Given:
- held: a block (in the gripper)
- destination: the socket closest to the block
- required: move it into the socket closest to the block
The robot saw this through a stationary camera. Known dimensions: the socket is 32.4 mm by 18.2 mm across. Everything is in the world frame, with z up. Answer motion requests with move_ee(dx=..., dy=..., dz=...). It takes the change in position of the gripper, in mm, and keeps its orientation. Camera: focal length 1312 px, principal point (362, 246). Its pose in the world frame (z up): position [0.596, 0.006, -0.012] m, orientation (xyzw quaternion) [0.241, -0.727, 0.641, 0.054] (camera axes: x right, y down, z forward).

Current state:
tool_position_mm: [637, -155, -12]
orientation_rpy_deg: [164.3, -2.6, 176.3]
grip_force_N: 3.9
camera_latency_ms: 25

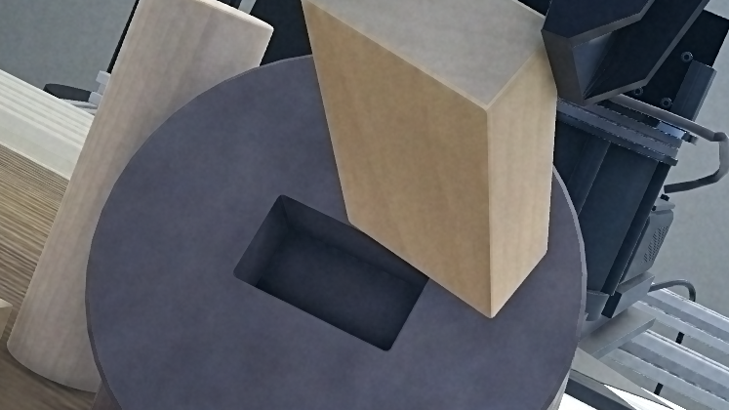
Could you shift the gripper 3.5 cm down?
move_ee(dx=0, dy=0, dz=-35)

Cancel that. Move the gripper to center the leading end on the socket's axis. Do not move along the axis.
move_ee(dx=20, dy=3, dz=-6)
